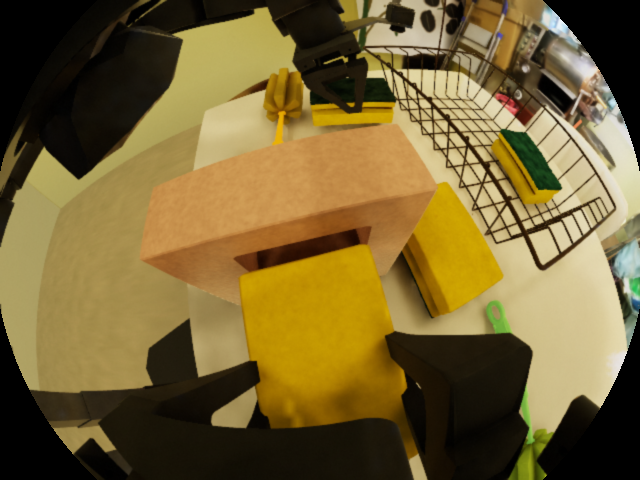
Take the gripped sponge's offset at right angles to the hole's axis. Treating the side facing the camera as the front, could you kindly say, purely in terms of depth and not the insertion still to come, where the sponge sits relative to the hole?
Behind it
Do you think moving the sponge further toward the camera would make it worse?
No
